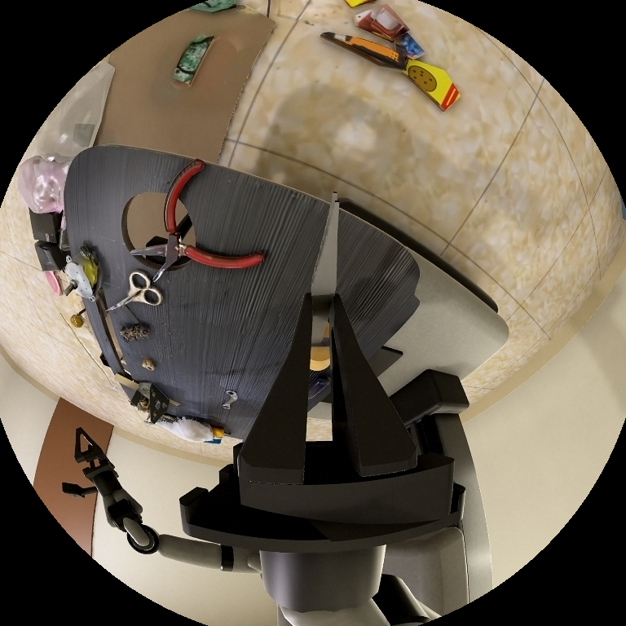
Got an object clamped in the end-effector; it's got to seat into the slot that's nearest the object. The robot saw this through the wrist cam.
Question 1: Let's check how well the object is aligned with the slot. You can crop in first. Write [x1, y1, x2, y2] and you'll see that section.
[250, 270, 350, 370]
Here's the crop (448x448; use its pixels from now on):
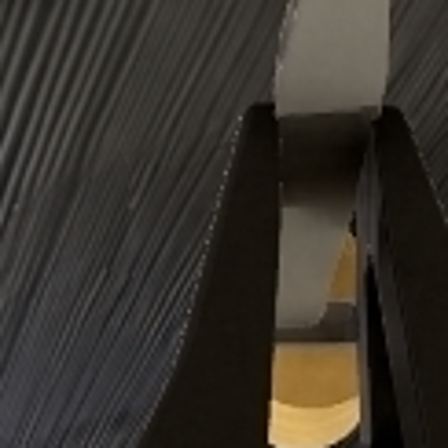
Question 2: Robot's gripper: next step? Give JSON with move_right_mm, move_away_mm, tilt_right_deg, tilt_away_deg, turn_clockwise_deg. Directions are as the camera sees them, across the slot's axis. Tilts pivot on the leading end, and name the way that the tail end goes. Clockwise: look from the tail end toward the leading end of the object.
{"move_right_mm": 2.8, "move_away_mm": -0.2, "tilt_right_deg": 0, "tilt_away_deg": -4, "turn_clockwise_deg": 2}
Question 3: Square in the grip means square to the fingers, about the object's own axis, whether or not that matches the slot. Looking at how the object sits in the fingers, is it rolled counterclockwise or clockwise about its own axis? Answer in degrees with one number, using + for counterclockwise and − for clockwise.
2
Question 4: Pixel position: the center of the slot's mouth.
(311, 323)
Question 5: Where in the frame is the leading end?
(294, 318)
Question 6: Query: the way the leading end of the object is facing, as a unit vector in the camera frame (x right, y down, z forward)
[-0.04, 0.46, 0.89]
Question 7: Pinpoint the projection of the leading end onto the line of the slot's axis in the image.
(311, 322)
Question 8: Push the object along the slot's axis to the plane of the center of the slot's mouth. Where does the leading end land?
(294, 319)
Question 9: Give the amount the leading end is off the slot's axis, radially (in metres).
0.0028 m
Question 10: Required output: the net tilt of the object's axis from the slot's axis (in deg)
4 deg
